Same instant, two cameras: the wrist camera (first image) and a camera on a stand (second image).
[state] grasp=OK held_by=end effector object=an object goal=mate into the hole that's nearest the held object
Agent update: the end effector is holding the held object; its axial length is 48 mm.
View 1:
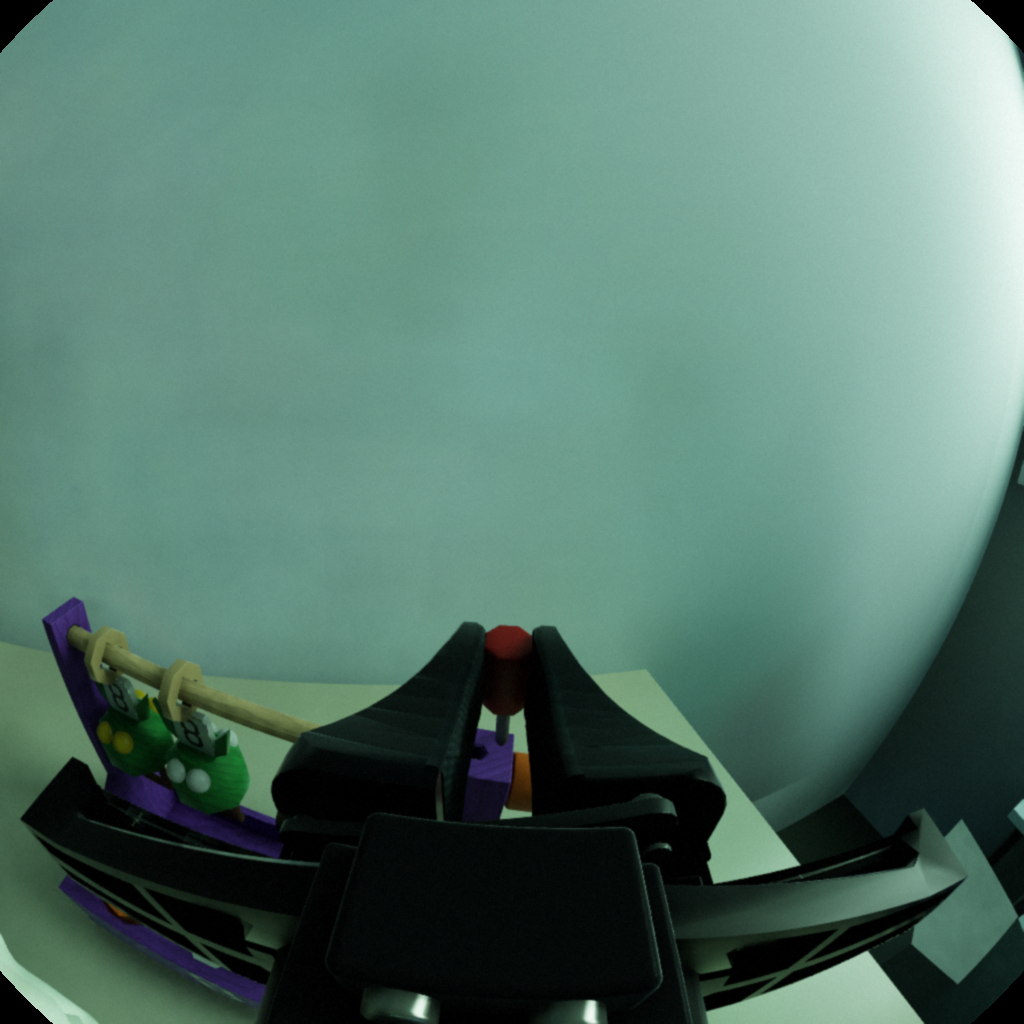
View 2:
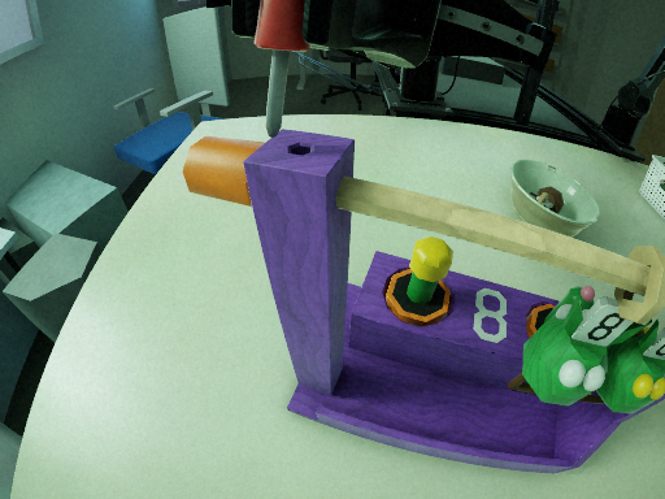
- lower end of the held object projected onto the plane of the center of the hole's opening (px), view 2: (273, 148)
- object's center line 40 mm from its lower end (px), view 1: (507, 661)
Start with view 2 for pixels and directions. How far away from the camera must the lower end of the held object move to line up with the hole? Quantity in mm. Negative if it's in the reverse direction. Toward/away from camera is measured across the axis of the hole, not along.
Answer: -2.1
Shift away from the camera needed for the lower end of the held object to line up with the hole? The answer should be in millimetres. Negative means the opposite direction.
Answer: -2.1
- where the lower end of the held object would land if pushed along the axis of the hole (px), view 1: (499, 750)
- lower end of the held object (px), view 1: (501, 744)
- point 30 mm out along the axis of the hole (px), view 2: (295, 38)
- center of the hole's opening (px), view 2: (301, 148)
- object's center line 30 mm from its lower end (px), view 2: (284, 26)
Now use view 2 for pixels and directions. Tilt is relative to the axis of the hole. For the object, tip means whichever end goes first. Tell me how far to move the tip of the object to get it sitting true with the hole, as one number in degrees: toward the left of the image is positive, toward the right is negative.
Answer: -10°
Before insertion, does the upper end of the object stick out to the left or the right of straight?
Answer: right
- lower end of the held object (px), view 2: (272, 136)
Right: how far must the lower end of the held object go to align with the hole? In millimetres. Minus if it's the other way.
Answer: 7.5
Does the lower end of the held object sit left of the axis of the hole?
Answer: yes
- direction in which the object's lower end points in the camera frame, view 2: [-0.16, 0.77, 0.62]
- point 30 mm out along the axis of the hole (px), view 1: (489, 683)
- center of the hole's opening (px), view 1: (475, 751)
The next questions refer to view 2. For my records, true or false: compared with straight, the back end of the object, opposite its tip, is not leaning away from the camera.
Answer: False
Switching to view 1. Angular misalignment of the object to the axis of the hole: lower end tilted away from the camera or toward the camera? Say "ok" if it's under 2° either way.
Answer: away
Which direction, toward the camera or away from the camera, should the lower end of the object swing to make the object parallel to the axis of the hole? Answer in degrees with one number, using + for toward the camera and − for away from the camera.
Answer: 10
